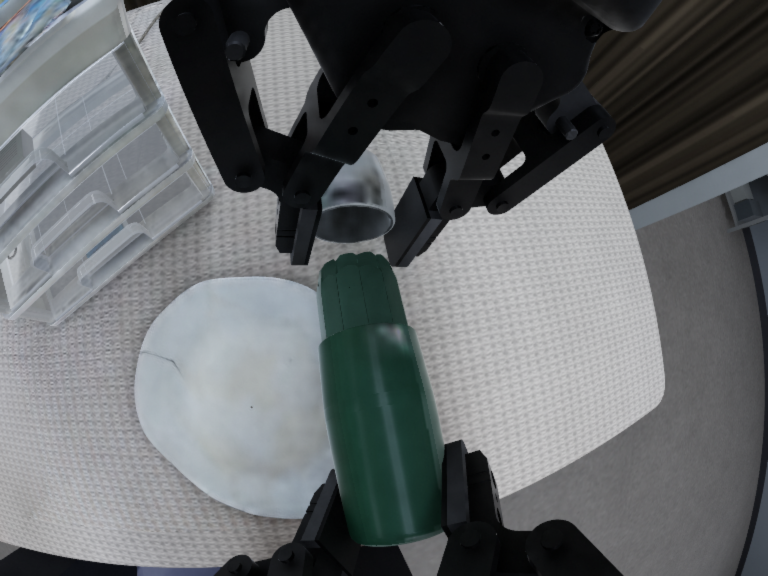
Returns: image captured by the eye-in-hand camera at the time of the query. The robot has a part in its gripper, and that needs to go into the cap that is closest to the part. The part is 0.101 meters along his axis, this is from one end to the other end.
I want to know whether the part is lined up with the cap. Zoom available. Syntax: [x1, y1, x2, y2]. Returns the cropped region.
[120, 90, 530, 500]
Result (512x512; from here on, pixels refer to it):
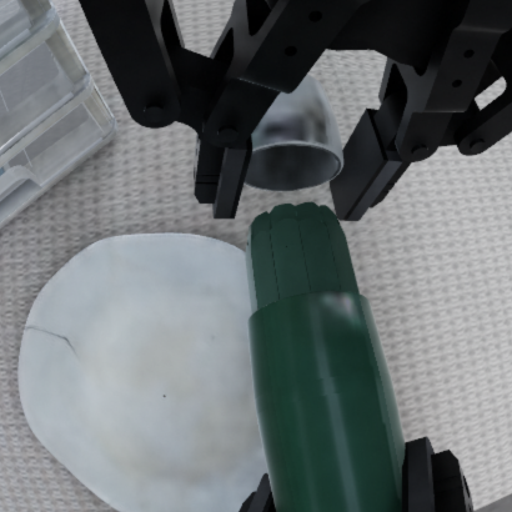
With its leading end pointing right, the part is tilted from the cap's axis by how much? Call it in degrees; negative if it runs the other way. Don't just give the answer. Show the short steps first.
Leading end at [293, 227]
50 mm back along its center line: [320, 377]
If it were straight, that would be at [305, 382]
The difference has a component of 14.2 px right
At about 3.4 px/mm, that's 14.2 / 3.4 = 4.2 mm
Its back end leans asin(4.2 / 50) = 5° that way, so its leading end points left
=> -5
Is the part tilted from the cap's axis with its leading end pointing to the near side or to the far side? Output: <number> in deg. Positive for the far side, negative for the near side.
13
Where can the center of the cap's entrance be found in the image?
[288, 169]
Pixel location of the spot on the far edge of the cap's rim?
[289, 189]
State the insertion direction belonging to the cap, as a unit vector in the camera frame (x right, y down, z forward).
[-0.09, -0.96, 0.27]
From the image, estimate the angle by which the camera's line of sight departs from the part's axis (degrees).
58
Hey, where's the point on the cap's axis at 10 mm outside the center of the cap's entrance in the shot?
[289, 196]
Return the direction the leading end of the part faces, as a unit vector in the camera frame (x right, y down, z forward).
[-0.19, -0.86, 0.47]
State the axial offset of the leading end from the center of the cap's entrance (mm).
21.0
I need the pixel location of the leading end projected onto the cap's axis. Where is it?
[292, 227]
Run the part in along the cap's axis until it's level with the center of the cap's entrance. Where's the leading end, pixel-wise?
[289, 169]
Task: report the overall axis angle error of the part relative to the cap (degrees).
14
